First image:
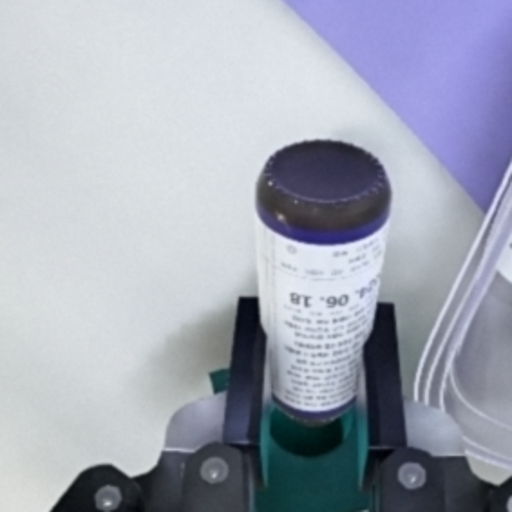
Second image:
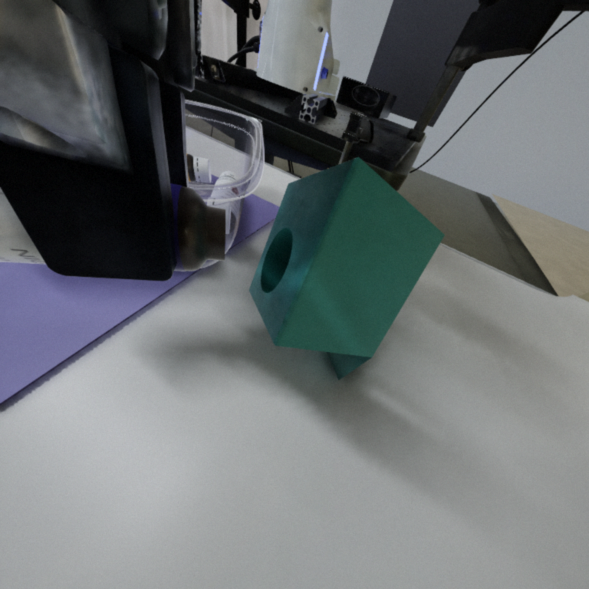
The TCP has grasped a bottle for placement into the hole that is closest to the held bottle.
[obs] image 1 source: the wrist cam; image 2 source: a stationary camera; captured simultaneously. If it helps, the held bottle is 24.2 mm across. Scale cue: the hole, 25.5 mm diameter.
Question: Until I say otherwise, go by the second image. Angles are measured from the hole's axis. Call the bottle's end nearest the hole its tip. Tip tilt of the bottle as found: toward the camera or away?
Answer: As found, the tip is tilted 4° toward the camera.
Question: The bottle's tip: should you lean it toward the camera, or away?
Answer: away
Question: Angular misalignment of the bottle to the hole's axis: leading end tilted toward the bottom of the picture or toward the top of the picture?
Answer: Up
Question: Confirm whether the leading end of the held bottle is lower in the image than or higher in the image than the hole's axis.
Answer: Higher
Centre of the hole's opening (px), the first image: [308, 414]
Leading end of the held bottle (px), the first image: [312, 400]
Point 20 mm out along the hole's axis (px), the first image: [313, 391]
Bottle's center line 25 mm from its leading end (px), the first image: [315, 338]
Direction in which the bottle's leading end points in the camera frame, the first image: [-0.07, 0.63, 0.77]
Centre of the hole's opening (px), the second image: [274, 260]
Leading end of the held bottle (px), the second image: [224, 235]
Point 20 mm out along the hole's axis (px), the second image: [220, 240]
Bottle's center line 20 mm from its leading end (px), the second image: [149, 226]
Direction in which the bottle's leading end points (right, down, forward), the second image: [0.93, 0.01, 0.37]
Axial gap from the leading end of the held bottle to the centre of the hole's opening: 19 mm
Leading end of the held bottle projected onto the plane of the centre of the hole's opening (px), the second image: [276, 256]
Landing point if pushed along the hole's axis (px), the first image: [308, 420]
